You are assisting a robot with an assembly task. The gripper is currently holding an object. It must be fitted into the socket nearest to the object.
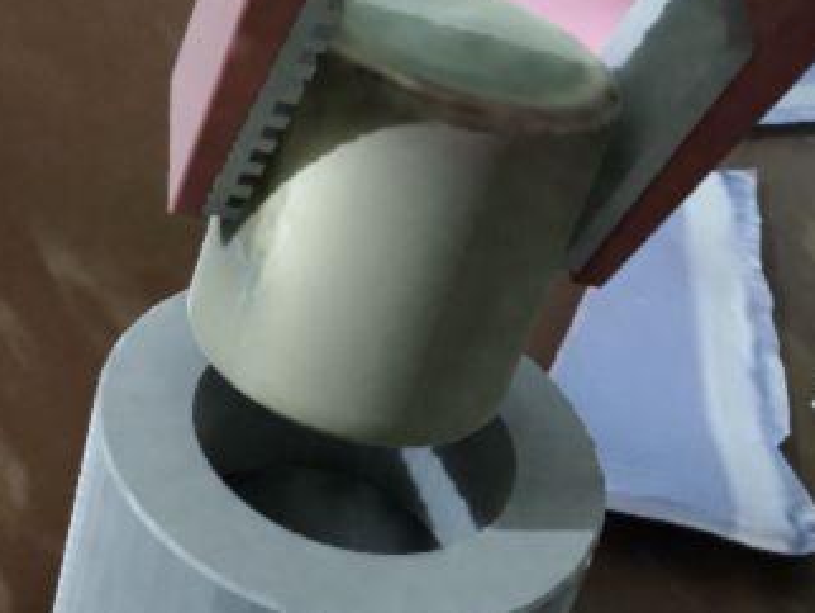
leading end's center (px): (344, 351)
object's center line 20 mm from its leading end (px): (396, 204)
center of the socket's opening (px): (356, 431)
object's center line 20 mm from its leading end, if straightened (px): (384, 213)
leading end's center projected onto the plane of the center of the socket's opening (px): (328, 406)
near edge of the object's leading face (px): (317, 438)
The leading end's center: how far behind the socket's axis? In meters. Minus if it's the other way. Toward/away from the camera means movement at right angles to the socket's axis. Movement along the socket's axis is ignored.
0.003
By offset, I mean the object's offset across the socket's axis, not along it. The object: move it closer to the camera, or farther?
Closer
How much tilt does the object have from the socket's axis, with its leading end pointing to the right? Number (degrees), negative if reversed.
-3
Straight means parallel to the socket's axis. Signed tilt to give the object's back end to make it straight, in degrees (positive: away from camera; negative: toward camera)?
-8°
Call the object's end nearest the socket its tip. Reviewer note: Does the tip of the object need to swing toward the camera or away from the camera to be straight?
The tip needs to swing 8° away from the camera.
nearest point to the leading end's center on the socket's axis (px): (373, 376)
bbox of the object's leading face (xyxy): [184, 261, 499, 454]
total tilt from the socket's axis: 8°
